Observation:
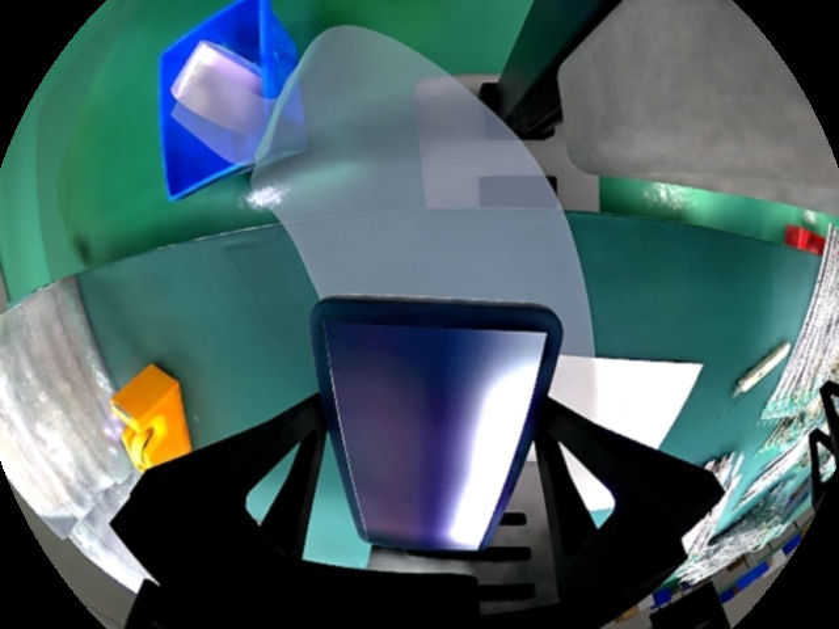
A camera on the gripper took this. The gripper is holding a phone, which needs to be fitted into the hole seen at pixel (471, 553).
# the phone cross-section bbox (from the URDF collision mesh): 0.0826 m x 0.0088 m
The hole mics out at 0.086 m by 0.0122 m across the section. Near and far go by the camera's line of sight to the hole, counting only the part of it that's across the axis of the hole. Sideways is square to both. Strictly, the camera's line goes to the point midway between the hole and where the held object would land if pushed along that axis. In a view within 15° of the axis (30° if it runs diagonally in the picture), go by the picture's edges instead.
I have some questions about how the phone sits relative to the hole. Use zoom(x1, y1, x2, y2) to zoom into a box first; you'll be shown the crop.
zoom(120, 179, 570, 629)
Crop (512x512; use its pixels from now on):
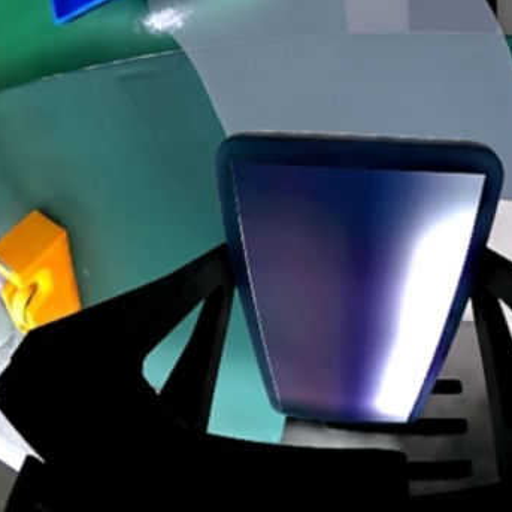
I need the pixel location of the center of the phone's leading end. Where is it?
(344, 417)
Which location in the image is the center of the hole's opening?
(398, 425)
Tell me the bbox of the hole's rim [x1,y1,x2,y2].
[326, 411, 467, 435]
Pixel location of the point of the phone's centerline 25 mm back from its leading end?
(345, 399)
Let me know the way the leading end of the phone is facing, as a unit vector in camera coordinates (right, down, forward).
[-0.01, 0.91, 0.40]
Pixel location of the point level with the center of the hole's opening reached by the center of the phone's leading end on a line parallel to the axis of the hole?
(343, 419)
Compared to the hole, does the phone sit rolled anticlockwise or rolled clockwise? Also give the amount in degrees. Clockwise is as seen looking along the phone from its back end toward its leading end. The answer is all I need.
1° anticlockwise
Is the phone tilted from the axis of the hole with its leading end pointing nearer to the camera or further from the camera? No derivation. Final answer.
further
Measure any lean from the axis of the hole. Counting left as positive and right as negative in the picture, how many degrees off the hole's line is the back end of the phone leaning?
4°
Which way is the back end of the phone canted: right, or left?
It's canted left.
